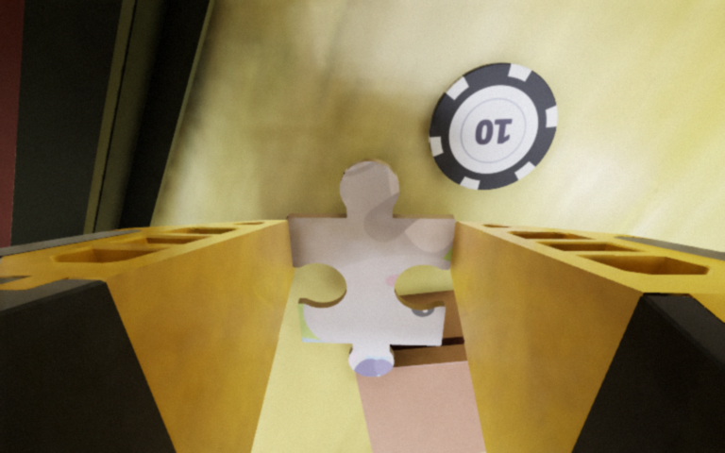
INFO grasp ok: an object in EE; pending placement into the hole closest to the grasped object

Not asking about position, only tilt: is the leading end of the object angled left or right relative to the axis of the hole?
left

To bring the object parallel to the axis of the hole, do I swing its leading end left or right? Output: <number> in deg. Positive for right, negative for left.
7

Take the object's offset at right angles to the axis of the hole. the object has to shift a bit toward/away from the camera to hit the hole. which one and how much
away, 12 mm

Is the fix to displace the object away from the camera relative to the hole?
Yes

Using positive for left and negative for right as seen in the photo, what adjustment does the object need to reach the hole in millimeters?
-24 mm

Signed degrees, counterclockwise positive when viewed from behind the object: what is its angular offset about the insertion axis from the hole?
-2

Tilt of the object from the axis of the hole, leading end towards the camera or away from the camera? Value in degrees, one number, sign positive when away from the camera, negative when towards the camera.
0

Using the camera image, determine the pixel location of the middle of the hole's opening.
(440, 342)

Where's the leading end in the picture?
(371, 373)

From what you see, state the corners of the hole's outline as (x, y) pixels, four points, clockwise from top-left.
(379, 344), (501, 332), (504, 340), (379, 351)

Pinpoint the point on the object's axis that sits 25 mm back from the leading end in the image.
(370, 313)

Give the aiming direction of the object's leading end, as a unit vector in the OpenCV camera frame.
[0.02, 0.88, 0.47]

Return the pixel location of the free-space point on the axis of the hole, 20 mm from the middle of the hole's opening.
(437, 296)

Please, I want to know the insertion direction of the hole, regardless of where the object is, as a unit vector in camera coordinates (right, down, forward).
[0.14, 0.88, 0.46]

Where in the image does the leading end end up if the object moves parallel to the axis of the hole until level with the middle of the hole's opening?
(372, 377)
